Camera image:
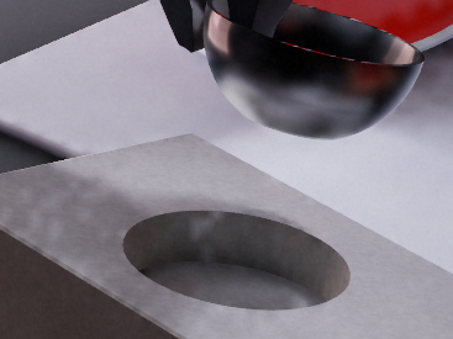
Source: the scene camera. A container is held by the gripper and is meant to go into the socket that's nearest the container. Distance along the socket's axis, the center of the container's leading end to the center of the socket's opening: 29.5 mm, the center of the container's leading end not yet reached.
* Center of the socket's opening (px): [236, 258]
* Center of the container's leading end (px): [289, 121]
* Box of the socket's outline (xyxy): [123, 210, 350, 309]
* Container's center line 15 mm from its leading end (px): [307, 59]
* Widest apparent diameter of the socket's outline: 231 px
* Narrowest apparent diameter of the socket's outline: 94 px
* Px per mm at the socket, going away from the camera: 1.8
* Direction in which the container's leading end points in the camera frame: [-0.24, 0.93, 0.26]
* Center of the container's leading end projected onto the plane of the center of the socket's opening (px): [270, 238]

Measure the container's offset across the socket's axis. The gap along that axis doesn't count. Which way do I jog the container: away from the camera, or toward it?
toward

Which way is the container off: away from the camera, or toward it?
away

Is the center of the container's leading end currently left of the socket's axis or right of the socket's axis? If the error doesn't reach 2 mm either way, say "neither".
Right

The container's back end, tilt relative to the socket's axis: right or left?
Right

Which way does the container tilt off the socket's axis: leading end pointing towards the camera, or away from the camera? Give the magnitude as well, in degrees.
8° towards
